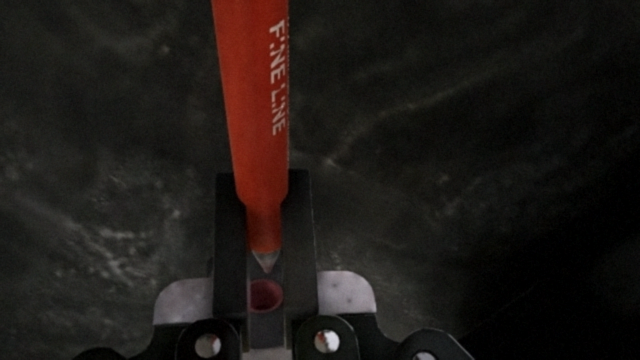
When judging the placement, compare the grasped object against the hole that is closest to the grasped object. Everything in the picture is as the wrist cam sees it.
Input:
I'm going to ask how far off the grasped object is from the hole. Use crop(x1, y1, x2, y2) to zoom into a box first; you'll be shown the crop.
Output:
crop(190, 160, 370, 340)
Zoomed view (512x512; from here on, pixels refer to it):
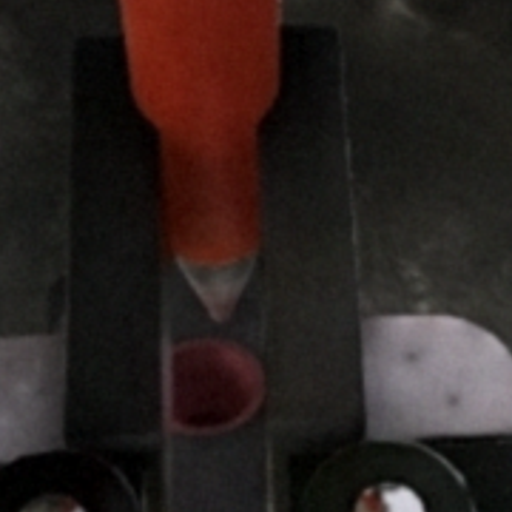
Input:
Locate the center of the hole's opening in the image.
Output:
x=204, y=385
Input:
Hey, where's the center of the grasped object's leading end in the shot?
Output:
x=221, y=316
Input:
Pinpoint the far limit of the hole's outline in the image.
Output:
x=202, y=345
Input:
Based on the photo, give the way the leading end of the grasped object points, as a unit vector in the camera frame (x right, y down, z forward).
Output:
[-0.04, 0.57, 0.82]
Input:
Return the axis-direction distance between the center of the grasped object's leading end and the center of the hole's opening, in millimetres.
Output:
10.6
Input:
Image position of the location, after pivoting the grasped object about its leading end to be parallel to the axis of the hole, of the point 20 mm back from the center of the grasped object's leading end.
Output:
x=214, y=174
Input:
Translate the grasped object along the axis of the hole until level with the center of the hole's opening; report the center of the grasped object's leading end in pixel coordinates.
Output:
x=224, y=383
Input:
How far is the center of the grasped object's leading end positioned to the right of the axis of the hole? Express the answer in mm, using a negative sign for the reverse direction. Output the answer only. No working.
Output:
2.1
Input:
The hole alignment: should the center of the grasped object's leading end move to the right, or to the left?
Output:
left
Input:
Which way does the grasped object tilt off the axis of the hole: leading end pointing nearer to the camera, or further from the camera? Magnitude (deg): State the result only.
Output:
16° further
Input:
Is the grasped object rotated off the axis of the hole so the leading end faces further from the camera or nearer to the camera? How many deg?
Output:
16° further
